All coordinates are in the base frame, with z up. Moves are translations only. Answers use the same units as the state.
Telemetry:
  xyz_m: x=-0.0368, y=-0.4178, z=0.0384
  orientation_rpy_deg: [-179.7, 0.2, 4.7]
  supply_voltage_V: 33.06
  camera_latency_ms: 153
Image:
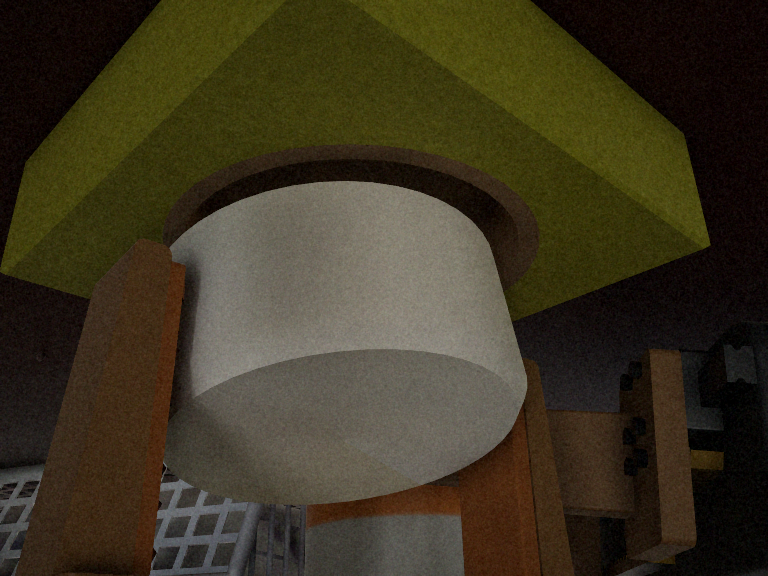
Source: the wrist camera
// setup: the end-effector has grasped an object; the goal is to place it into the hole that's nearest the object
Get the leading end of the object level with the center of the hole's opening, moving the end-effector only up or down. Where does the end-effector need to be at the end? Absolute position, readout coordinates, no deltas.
x=-0.0368, y=-0.4178, z=0.0298
